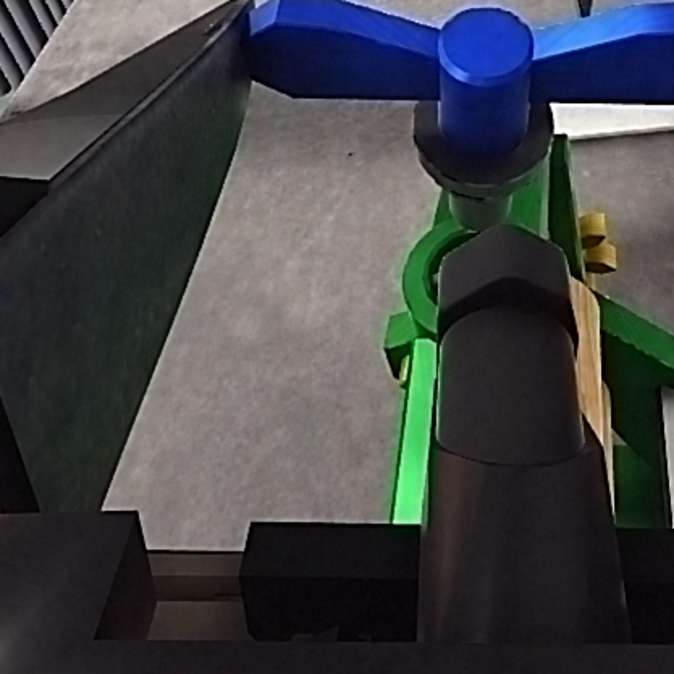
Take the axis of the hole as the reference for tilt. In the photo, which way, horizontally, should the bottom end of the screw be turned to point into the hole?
Right
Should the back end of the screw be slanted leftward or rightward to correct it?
It should be slanted leftward.
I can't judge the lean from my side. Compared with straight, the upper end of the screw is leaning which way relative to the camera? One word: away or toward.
toward
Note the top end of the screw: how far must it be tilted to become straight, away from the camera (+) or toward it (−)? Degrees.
16°
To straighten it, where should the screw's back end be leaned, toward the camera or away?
It should be leaned away from the camera.
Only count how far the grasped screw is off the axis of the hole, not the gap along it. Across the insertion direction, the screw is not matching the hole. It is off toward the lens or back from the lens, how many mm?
Back from the lens, 2.0 mm.
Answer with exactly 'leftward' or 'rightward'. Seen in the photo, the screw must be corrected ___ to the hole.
leftward
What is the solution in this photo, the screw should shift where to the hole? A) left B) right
A
